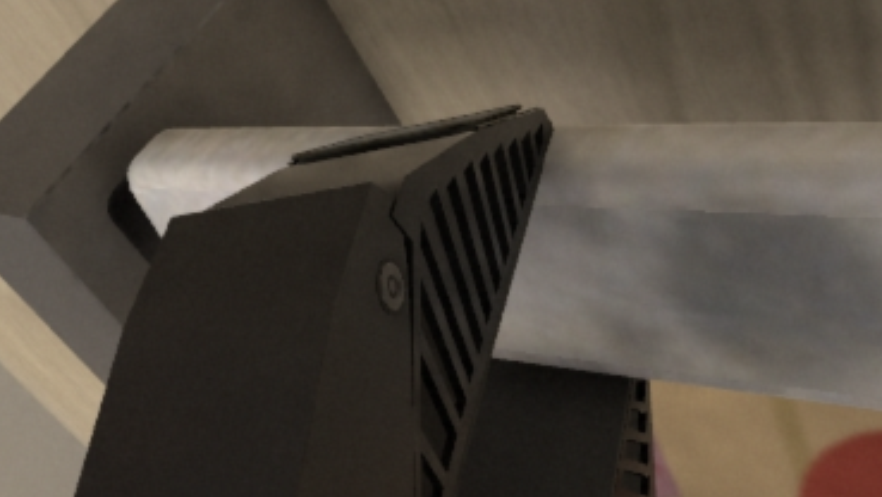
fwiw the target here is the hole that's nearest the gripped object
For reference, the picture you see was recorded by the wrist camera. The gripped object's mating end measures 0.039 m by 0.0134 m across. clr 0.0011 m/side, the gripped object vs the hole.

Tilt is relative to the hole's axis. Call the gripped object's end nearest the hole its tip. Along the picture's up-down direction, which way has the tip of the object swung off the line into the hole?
Downward
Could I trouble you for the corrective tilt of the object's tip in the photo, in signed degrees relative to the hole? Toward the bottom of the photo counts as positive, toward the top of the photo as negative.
-4.5°
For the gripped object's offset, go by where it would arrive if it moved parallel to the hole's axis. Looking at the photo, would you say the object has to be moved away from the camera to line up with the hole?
Yes
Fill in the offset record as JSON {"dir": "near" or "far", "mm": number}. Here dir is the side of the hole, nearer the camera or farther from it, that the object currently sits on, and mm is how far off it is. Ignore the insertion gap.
{"dir": "near", "mm": 5.5}
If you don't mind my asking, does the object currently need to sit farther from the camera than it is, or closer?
farther
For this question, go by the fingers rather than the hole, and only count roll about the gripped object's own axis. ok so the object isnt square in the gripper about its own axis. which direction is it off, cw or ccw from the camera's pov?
cw
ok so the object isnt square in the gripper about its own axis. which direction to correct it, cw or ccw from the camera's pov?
ccw
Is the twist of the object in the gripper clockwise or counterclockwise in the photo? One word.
clockwise
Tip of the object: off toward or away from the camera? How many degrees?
Toward, 6.3°
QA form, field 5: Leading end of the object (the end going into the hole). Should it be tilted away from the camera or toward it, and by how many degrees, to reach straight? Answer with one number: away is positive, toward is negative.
6.3°
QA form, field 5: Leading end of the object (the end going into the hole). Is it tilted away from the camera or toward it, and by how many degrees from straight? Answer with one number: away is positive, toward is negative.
-6.3°
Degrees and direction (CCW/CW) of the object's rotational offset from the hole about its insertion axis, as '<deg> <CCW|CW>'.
5.3 CW
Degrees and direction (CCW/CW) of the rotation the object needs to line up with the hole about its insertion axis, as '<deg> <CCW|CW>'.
5.3 CCW
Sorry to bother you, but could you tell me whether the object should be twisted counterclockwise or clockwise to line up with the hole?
Counterclockwise
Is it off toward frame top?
Yes
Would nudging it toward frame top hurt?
Yes
